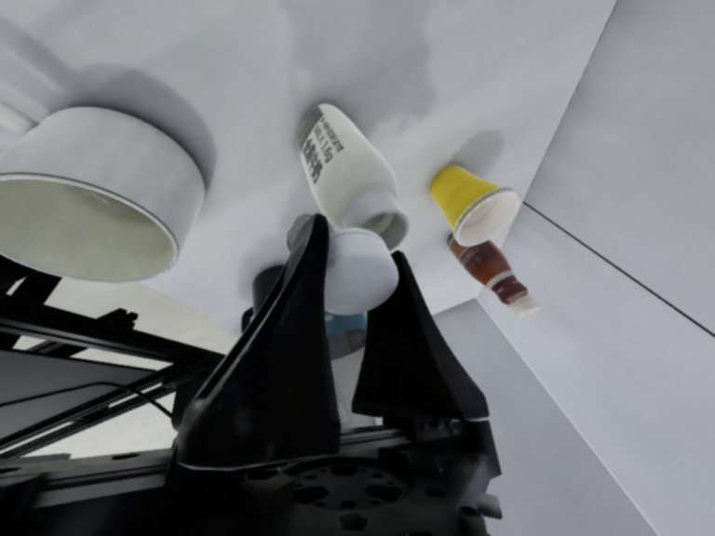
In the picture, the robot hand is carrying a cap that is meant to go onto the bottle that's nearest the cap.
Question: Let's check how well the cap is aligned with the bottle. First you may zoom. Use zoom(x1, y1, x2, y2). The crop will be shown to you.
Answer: zoom(260, 140, 520, 400)
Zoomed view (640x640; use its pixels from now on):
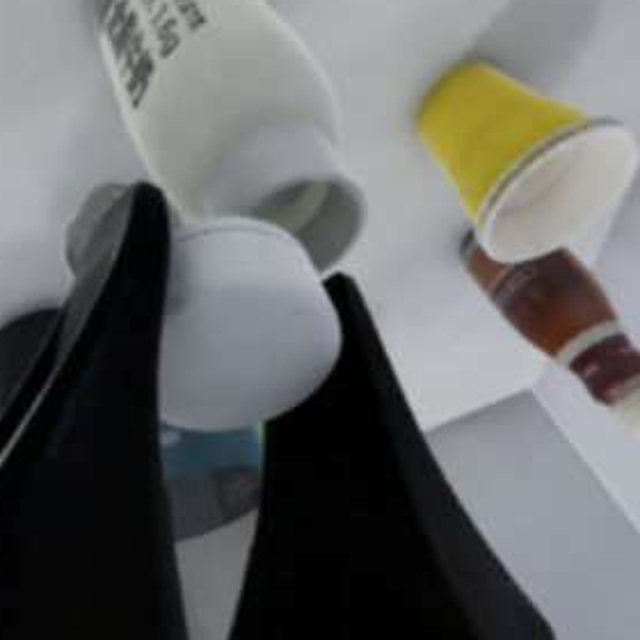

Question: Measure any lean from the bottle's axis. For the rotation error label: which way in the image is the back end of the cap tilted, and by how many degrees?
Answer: Left, 2°

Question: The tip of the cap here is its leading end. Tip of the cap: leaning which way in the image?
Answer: Right

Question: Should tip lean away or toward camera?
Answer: toward

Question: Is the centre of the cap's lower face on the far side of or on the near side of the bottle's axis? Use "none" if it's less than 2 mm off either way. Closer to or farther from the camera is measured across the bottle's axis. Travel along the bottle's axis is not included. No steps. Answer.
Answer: near side

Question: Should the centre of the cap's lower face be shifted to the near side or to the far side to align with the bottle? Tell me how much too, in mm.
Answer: 8.5 mm to the far side

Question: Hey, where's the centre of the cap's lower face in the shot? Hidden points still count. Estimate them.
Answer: (219, 302)

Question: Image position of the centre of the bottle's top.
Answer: (298, 236)

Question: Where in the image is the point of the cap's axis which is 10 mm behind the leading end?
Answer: (230, 337)

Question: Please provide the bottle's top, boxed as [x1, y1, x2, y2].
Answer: [227, 172, 367, 288]

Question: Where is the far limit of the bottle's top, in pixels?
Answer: (313, 279)

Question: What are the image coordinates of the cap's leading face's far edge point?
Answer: (252, 359)

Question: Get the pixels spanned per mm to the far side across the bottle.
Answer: 3.0

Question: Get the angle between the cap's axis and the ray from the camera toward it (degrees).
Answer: 42

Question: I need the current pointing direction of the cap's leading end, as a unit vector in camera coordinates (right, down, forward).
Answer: [-0.22, -0.66, 0.72]

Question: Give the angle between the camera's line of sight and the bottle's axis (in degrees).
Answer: 48

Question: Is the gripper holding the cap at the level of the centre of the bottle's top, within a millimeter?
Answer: no

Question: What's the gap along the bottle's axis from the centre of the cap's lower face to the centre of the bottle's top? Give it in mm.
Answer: 14.5 mm

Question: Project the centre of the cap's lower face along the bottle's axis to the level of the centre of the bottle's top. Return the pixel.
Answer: (201, 253)

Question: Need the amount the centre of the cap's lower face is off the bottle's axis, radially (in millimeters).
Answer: 22.4
